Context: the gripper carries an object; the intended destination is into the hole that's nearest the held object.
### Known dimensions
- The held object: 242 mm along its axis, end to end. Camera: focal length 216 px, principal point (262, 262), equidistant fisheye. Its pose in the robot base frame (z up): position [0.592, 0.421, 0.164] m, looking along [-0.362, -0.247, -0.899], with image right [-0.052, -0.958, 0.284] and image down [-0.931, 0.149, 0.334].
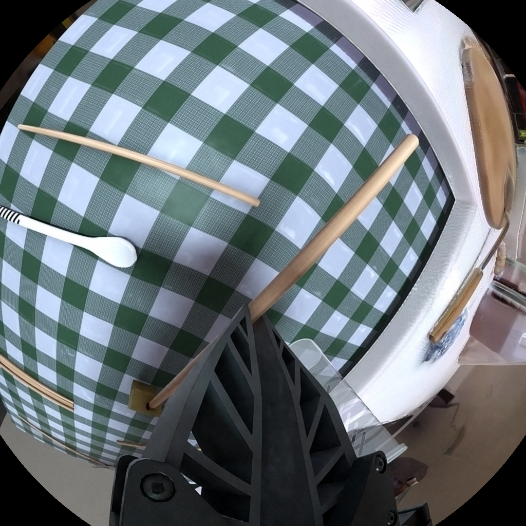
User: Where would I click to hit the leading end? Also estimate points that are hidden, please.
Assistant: (152, 405)
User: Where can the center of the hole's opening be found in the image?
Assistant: (150, 406)
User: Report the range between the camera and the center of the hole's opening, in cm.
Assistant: 22.4 cm
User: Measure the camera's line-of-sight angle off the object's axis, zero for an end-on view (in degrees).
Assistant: 17°
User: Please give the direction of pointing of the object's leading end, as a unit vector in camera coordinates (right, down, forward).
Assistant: [-0.59, 0.68, 0.43]
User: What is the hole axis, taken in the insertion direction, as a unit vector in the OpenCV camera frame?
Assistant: [-0.59, 0.56, 0.58]
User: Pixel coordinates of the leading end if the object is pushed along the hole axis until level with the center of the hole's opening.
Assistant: (151, 405)
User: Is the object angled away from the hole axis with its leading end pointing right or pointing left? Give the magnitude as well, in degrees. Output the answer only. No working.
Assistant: left, 1°
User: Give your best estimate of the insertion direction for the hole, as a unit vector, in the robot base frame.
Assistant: [-0.70, 0.51, -0.50]
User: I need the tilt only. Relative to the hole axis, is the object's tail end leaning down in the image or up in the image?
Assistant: up
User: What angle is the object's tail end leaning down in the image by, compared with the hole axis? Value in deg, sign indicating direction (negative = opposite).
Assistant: -11
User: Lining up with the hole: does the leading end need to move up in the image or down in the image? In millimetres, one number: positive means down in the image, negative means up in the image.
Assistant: 1.5
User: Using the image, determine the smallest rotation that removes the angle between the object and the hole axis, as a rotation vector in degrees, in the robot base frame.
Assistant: [-7, -9, 0]
